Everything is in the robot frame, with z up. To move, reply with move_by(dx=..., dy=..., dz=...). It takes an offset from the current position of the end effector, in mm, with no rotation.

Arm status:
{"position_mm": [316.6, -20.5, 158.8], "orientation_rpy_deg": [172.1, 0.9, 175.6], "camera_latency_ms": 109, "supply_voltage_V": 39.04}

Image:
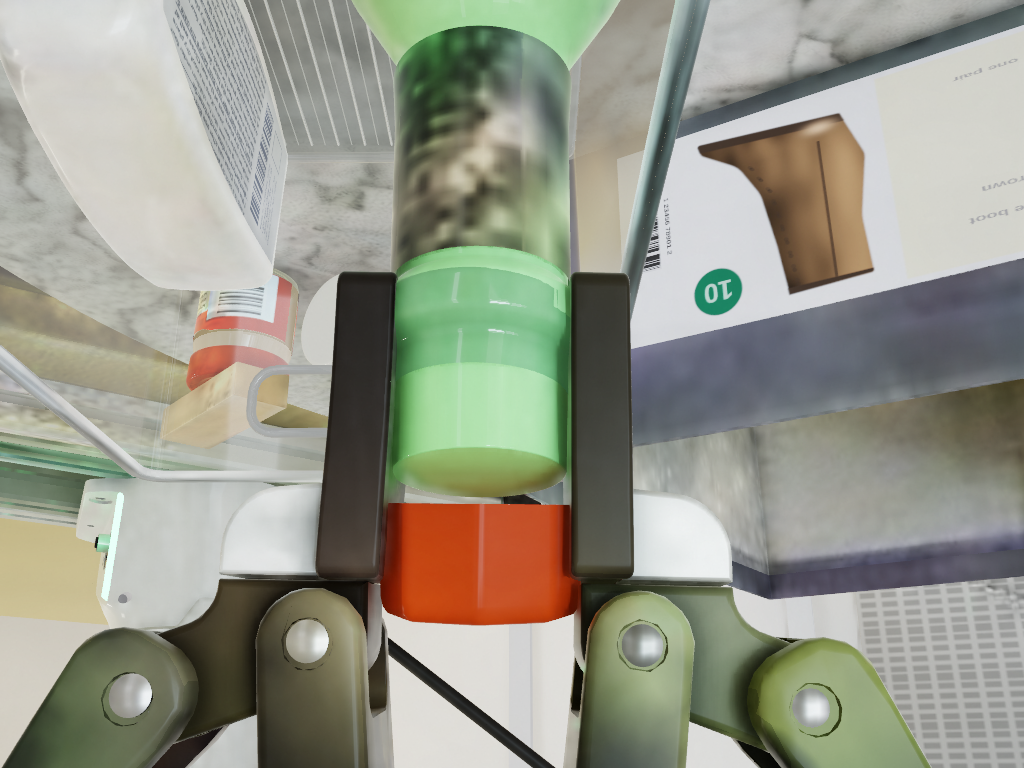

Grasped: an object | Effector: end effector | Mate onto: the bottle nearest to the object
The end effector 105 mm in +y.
move_by(dx=0.0, dy=105.0, dz=0.0)
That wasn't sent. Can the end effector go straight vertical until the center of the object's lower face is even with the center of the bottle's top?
move_by(dx=0.0, dy=0.0, dz=-3.6)
